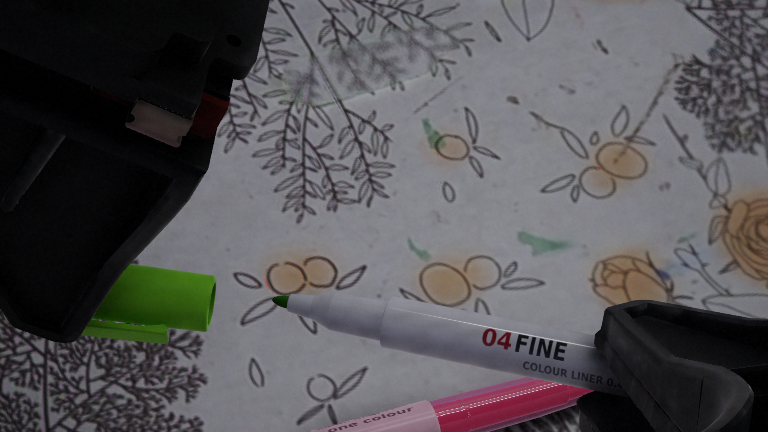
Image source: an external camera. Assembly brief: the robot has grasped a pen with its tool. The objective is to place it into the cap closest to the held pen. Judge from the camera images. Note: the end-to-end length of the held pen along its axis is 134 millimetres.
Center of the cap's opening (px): (211, 303)
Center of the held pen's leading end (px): (272, 299)
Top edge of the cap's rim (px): (214, 282)
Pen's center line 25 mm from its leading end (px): (393, 323)
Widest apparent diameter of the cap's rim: 43 px
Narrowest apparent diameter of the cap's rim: 4 px
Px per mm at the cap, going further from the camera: 0.4
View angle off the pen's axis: 75°

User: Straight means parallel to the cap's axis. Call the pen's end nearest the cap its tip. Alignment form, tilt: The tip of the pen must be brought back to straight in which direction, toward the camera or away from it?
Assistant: The tip must be brought back 12° toward the camera.

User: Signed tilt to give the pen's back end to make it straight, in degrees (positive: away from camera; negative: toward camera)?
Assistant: +12°

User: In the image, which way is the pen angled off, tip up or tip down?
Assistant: Tip up

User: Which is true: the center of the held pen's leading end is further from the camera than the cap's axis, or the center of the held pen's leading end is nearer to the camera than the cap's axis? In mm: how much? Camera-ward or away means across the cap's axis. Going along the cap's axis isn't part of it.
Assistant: Can't tell exactly from this view: probably between 1.0 mm further and 11.0 mm further. I'd look again from closer, or from another side.
